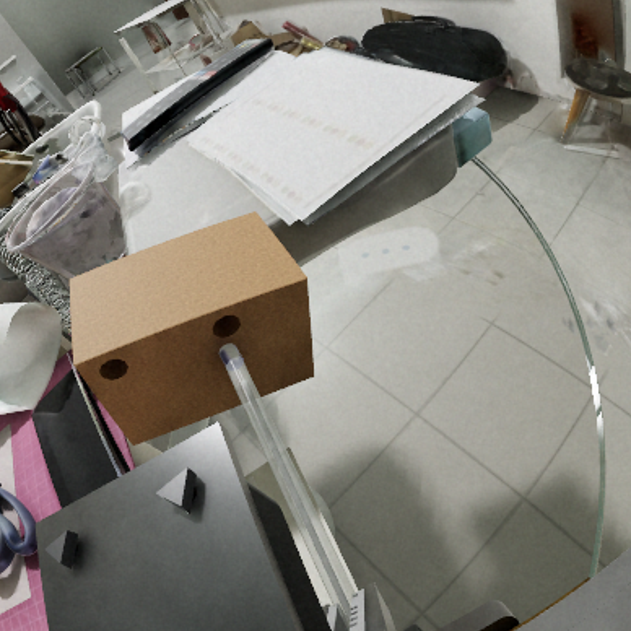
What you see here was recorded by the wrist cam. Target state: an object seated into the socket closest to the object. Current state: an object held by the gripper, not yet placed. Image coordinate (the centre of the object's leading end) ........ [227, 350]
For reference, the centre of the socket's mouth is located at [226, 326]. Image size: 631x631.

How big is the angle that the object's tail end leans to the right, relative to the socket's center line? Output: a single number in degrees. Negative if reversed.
1
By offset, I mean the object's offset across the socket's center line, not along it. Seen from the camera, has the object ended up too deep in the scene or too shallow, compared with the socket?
Too deep
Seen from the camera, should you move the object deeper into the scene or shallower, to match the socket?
Shallower
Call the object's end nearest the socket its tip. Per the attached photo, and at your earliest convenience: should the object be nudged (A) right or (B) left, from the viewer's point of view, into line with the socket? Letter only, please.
A
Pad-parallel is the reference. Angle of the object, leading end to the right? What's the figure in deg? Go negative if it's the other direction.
-2
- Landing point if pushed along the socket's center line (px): [224, 344]
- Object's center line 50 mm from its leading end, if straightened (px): [269, 445]
